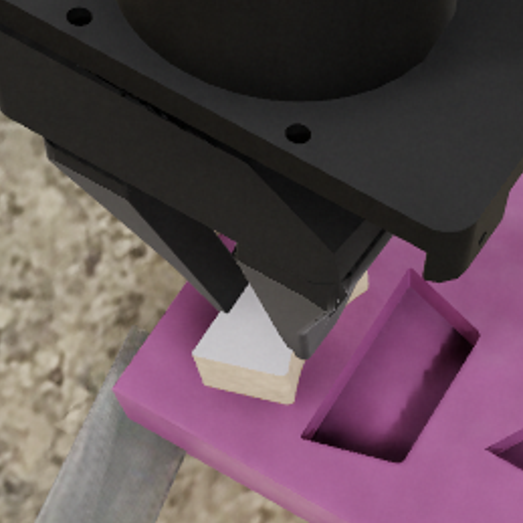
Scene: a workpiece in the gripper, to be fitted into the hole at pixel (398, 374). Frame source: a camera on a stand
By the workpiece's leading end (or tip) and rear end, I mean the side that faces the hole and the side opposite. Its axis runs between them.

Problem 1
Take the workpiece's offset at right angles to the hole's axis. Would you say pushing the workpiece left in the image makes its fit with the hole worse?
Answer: Yes
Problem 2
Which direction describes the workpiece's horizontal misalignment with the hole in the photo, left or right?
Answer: Left
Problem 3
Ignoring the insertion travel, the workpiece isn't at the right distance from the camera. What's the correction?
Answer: Bring it closer to the camera.
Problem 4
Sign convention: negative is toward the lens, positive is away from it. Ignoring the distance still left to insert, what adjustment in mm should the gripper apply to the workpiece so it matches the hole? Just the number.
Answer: -14.3
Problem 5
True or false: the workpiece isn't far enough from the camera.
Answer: False
